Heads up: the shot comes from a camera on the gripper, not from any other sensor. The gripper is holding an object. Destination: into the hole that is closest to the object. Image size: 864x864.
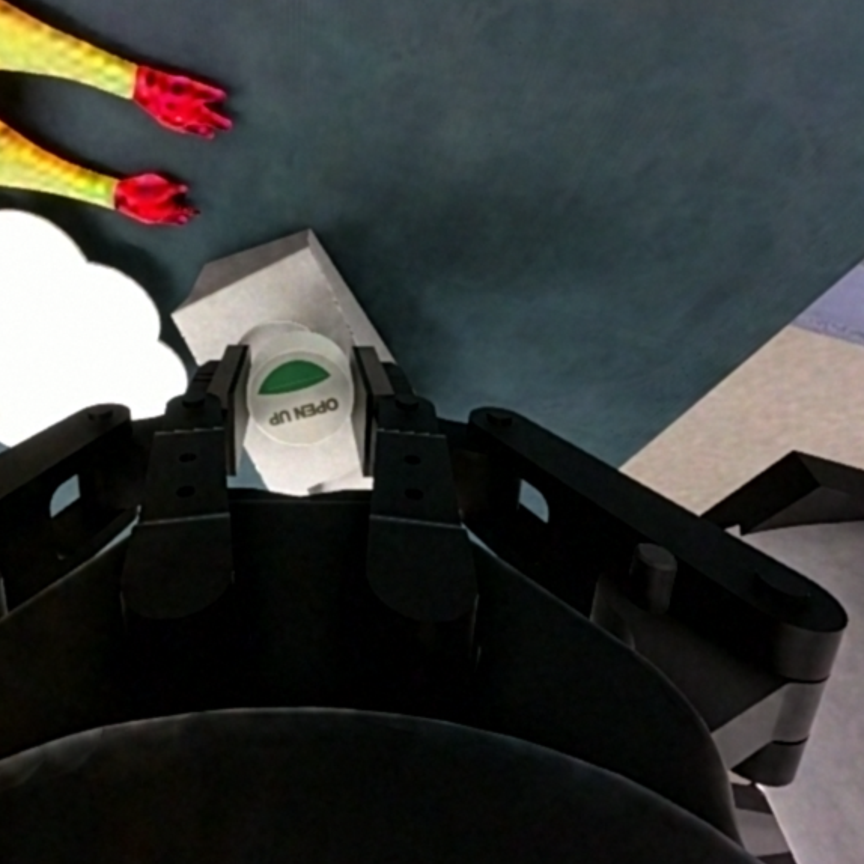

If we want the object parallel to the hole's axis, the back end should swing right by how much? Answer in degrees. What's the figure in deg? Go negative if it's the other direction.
0
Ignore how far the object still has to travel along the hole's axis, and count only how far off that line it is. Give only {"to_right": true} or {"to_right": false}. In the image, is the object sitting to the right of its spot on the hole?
{"to_right": true}
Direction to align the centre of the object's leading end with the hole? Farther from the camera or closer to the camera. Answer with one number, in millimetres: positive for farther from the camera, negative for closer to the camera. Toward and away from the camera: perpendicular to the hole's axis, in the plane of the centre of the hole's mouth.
+7.8
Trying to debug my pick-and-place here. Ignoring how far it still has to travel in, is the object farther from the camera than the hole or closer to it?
Closer
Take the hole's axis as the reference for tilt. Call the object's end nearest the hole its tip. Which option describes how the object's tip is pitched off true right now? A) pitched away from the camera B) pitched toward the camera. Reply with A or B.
B
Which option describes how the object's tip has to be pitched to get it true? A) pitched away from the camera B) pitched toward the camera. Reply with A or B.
A
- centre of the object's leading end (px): (300, 378)
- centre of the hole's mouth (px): (280, 367)
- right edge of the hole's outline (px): (329, 369)
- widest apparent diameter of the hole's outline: 98 px
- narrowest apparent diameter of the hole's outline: 93 px
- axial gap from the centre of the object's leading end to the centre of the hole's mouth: 32.9 mm
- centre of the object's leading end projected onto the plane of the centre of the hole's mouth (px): (299, 348)
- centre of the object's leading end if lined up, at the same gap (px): (277, 401)
